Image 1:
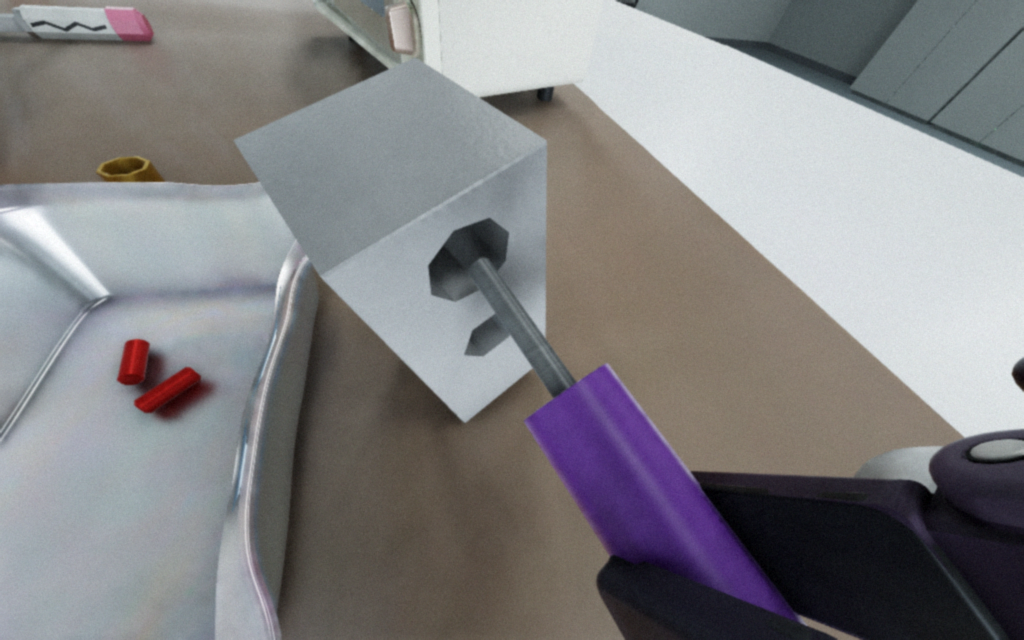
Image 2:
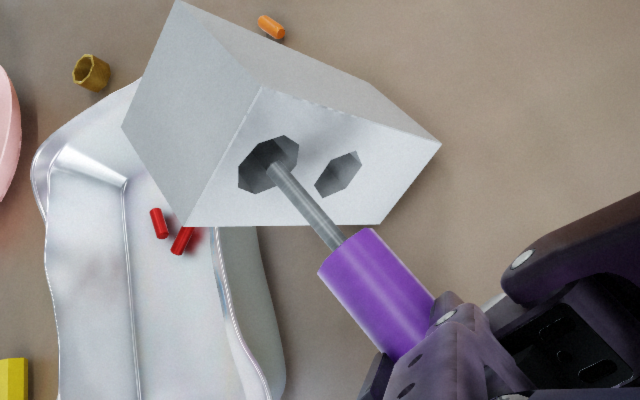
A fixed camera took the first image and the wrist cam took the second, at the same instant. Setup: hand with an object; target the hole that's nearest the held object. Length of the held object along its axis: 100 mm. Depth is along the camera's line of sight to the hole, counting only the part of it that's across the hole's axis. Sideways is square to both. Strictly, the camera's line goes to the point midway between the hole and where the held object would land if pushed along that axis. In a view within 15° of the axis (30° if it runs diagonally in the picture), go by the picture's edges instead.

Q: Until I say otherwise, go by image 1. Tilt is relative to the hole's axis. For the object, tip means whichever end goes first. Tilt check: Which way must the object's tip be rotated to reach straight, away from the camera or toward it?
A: The tip must be rotated 9° away from the camera.
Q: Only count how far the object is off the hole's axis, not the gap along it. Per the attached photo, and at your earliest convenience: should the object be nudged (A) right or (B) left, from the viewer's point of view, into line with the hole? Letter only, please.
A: B
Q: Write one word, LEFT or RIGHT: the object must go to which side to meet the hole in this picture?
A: LEFT
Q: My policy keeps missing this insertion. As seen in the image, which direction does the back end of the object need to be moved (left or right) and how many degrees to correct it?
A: Right, 9 degrees
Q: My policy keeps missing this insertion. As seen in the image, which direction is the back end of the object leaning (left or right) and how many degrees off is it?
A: Left, 9 degrees
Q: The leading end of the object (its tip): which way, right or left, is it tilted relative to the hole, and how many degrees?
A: Right, 9°
